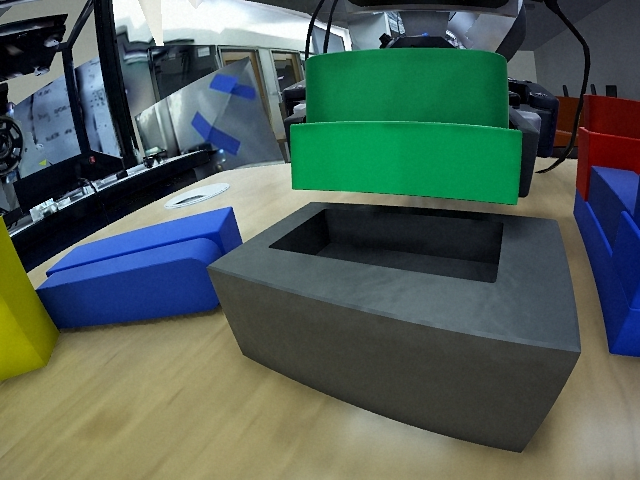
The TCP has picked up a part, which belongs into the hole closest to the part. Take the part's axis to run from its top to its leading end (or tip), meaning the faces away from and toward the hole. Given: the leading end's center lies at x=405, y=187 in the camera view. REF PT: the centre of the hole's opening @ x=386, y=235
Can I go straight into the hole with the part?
Not yet. Swing the part's top 7 deg to the left and 9 deg toward the viewer, pivoting on its leading end. Roll it 13 deg clockwise, as seen from its top. Move the part 6.8 mm to the left and 12.3 mm toward the viewer. Then push it straight in.
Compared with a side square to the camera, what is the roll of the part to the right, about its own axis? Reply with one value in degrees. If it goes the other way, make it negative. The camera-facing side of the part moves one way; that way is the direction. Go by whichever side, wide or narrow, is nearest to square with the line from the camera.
-6
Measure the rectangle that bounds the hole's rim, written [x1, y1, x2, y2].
[266, 208, 503, 283]
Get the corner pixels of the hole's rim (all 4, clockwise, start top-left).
x=266, y=247, x=324, y=208, x=503, y=222, x=495, y=283
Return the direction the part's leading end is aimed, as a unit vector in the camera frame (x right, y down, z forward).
[0.02, 0.95, 0.30]
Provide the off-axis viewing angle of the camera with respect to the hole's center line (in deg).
65 deg
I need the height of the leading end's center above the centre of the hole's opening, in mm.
9.9 mm
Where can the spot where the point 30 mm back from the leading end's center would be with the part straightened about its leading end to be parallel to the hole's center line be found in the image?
x=394, y=89
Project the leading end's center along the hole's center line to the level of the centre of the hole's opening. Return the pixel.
x=408, y=217
